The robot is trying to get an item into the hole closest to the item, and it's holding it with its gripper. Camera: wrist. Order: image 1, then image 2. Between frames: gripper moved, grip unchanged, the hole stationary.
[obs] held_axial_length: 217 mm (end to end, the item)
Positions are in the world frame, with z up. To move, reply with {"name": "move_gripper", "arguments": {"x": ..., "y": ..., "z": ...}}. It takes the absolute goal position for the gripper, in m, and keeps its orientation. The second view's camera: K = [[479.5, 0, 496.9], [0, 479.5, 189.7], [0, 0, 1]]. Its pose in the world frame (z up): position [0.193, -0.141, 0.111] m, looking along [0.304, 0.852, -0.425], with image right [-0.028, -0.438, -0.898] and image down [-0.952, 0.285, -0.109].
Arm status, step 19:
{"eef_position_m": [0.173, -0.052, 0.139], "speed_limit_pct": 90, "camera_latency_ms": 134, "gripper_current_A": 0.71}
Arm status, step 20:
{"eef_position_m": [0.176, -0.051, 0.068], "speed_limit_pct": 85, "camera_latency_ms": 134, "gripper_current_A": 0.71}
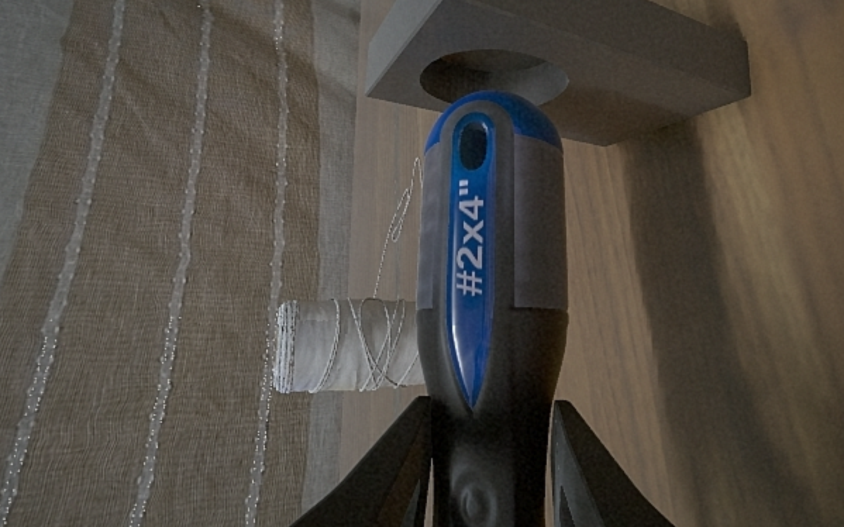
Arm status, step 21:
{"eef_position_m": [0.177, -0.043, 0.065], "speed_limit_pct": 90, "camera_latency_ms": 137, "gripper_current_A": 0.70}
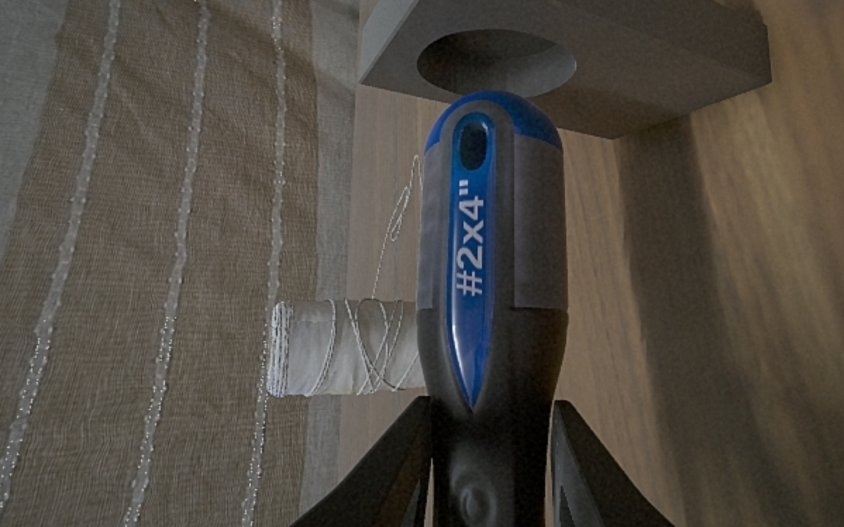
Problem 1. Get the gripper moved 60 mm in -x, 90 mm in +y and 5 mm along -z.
{"name": "move_gripper", "arguments": {"x": 0.117, "y": 0.047, "z": 0.060}}
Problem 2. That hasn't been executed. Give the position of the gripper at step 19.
[0.173, -0.052, 0.139]
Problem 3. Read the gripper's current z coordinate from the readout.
0.065 m
